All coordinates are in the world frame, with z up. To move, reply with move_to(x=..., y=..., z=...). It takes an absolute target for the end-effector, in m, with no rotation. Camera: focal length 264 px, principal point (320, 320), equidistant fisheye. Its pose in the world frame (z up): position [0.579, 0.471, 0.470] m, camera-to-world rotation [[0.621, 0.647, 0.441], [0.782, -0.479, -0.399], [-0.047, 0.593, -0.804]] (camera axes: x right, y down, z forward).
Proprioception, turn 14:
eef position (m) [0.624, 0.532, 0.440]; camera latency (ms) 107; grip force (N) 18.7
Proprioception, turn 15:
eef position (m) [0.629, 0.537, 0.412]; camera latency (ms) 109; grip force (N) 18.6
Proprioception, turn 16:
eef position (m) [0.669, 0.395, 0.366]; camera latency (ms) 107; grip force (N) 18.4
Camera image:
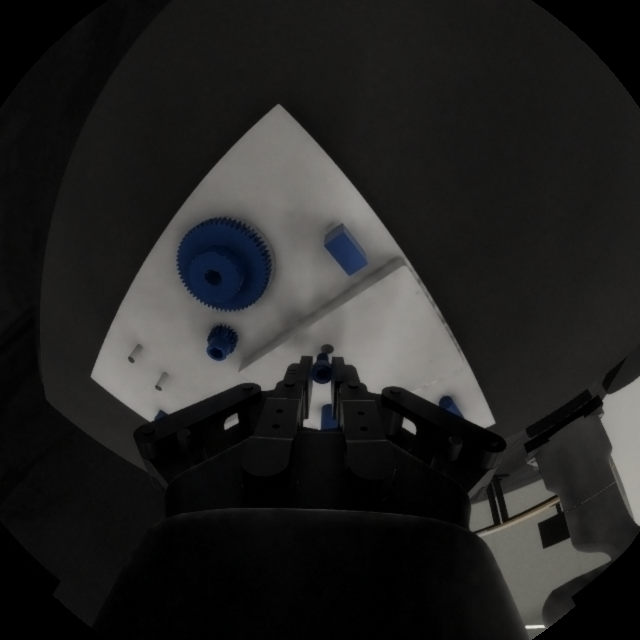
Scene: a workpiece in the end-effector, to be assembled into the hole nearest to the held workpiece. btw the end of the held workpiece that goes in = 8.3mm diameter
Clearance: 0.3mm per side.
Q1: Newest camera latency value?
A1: 107 ms
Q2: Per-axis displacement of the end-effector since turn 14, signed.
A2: [0.045, -0.137, -0.074]
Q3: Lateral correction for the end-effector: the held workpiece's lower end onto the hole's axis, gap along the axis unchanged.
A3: move_to(x=0.667, y=0.400, z=0.366)
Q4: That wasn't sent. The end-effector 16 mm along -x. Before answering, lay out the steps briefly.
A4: Now at [0.669, 0.395, 0.366]
Move by [-0.016, 0.000, 0.000]
x: 0.669 - 0.016 = 0.653
y: 0.395 + 0.000 = 0.395
z: 0.366 + 0.000 = 0.366
=> move_to(x=0.653, y=0.395, z=0.366)
